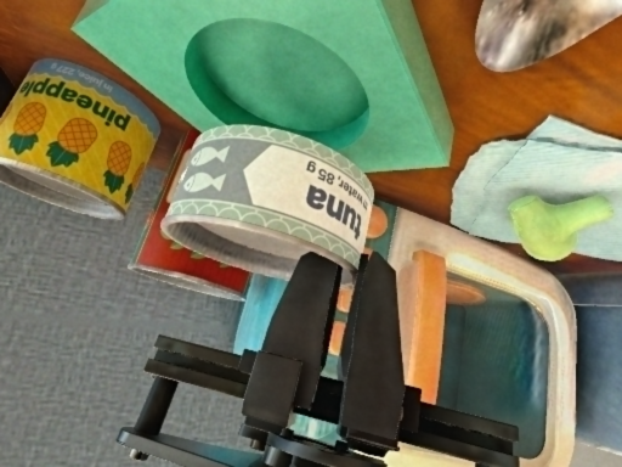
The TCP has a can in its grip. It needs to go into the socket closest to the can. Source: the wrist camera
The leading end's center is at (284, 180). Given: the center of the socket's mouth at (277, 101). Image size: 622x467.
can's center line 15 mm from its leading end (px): (273, 218)
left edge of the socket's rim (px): (184, 67)
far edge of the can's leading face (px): (272, 208)
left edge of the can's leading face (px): (193, 151)
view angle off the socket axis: 55 deg
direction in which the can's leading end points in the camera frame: [0.23, -0.93, 0.29]
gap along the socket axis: 26.1 mm
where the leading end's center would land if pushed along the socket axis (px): (301, 120)
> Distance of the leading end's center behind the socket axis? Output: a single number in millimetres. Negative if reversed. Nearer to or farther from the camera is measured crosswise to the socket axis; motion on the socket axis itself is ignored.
5.9
